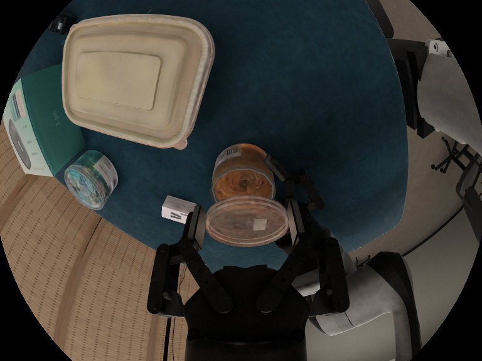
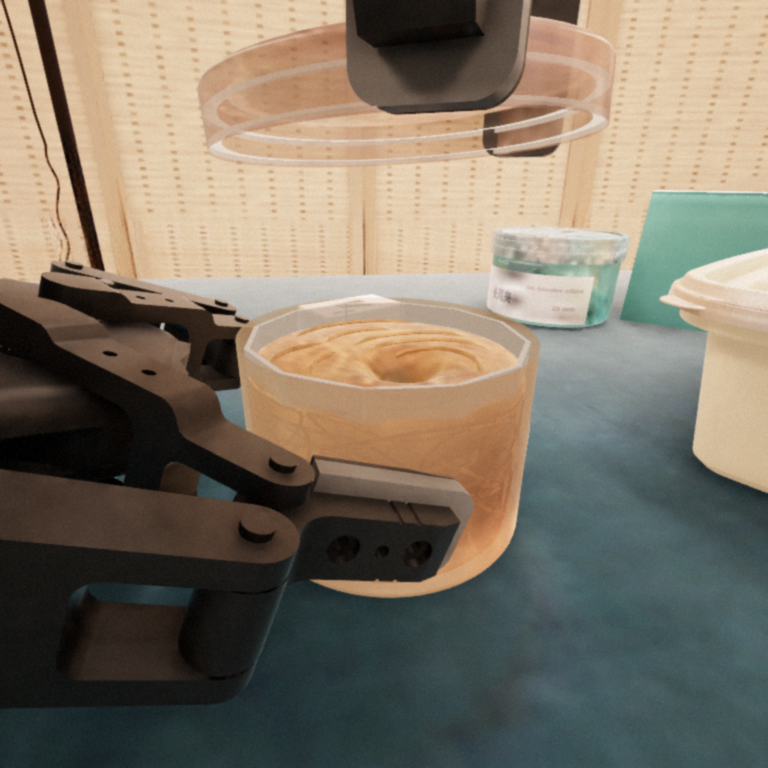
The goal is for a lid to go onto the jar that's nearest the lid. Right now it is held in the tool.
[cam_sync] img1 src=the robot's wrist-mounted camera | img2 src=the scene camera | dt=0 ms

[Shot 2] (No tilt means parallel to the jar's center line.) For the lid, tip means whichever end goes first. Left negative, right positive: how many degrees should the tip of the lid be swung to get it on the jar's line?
-4.2°

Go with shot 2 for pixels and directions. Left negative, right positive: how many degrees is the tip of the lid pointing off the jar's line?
4.2°

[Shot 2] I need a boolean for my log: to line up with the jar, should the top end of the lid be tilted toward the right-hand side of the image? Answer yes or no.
yes

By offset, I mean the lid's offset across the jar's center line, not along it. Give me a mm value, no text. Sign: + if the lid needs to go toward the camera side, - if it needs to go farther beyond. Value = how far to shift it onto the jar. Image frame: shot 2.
-5.7

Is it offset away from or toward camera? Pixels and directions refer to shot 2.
Toward

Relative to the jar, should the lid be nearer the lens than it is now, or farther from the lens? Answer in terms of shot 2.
Farther

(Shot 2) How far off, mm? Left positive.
-2.9 mm

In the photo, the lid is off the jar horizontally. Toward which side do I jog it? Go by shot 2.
The left side

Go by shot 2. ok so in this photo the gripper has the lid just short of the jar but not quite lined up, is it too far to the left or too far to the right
too far to the right

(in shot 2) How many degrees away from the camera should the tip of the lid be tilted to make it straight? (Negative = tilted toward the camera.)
2.3°

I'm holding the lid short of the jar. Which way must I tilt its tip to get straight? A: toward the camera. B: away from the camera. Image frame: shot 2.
B
